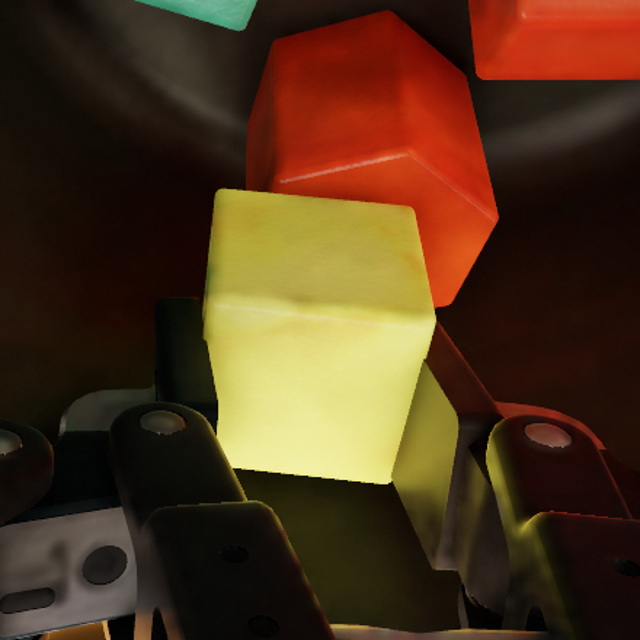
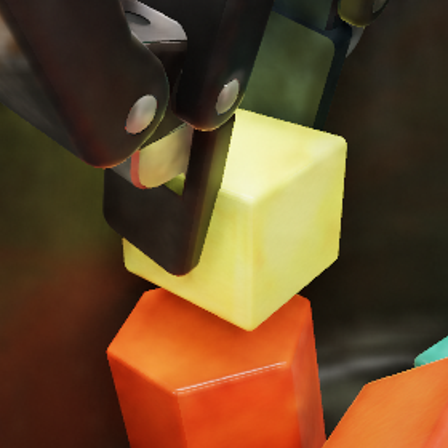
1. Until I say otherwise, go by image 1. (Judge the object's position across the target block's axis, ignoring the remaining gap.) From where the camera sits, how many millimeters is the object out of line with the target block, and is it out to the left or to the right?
11 mm, to the left
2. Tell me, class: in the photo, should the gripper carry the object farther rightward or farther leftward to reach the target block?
It should carry it farther rightward.
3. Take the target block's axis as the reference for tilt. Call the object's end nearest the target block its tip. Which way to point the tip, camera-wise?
Toward the camera.
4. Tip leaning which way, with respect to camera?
Away from the camera.
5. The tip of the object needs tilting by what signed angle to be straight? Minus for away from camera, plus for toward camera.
+9°
